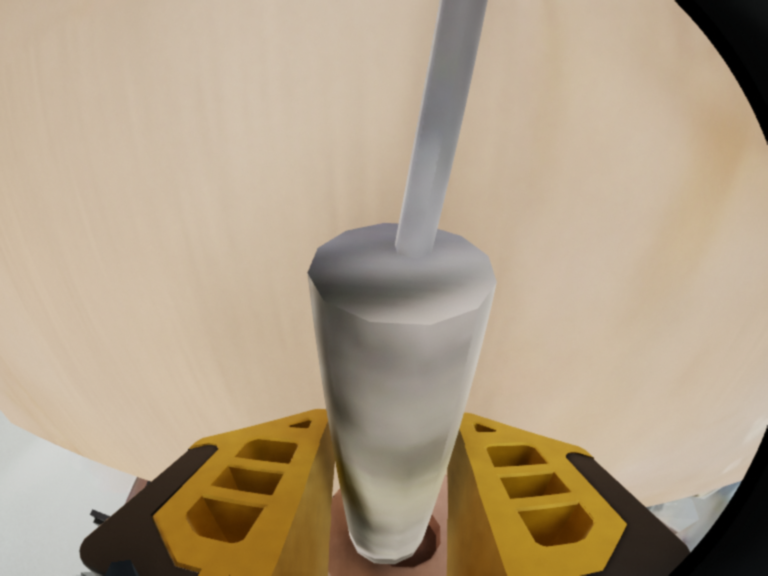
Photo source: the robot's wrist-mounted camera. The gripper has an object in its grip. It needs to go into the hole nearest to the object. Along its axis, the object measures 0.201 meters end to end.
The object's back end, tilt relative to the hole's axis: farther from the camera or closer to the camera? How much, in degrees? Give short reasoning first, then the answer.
Leading end at (386, 531)
50 mm back along its center line: (393, 474)
If it were straight, that would be at (391, 471)
The difference has a component of 3.1 px closer to the camera
At about 3.27 px/mm, that's 3.1 / 3.27 = 0.9 mm
Its back end leans asin(0.9 / 50) = 1° that way, so its leading end points farther from the camera
So: closer, 1°

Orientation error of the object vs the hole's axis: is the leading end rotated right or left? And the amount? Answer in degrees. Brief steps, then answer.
Leading end at (386, 531)
50 mm back along its center line: (393, 474)
If it were straight, that would be at (391, 471)
The difference has a component of 2.6 px right
At about 3.84 px/mm, that's 2.6 / 3.84 = 0.7 mm
Its back end leans asin(0.7 / 50) = 1° that way, so its leading end points left
So: left, 1°

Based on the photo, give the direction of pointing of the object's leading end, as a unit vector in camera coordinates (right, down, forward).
[-0.03, 0.81, 0.58]

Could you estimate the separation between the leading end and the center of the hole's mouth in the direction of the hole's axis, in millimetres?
2.2 mm

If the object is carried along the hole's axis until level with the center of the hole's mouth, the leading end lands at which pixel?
(386, 533)

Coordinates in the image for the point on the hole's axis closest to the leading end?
(404, 532)
